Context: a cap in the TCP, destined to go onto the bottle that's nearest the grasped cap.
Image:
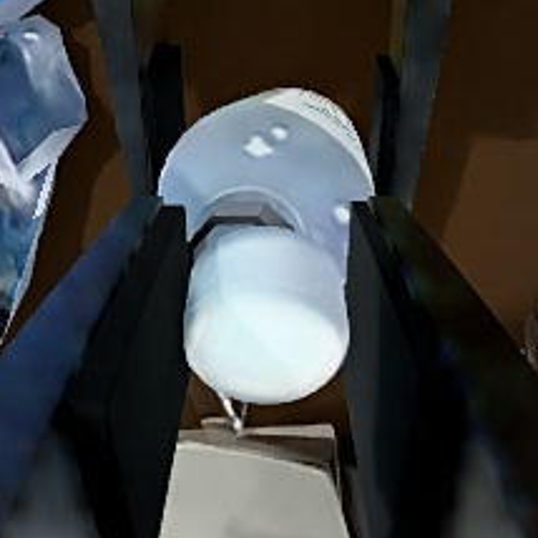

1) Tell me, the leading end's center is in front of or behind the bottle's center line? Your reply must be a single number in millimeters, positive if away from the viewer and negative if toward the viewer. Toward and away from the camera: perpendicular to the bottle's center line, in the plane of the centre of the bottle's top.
0

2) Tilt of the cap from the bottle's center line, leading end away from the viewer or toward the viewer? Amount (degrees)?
Toward, 14°

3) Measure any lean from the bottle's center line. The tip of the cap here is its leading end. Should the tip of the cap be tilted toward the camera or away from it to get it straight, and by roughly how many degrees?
Away from the camera, 14°

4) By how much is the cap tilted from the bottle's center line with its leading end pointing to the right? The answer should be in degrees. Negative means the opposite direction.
-11

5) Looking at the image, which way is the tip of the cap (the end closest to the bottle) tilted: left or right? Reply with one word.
left

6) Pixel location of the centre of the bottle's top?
[237, 268]

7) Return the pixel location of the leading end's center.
[266, 290]

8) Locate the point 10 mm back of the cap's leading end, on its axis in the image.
[265, 339]

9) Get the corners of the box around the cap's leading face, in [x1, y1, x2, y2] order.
[189, 226, 342, 344]

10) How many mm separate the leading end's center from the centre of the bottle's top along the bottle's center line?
4 mm

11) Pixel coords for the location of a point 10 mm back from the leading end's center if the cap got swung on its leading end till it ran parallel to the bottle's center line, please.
[257, 320]

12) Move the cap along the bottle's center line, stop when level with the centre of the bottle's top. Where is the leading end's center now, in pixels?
[269, 280]

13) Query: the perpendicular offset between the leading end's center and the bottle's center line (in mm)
5 mm
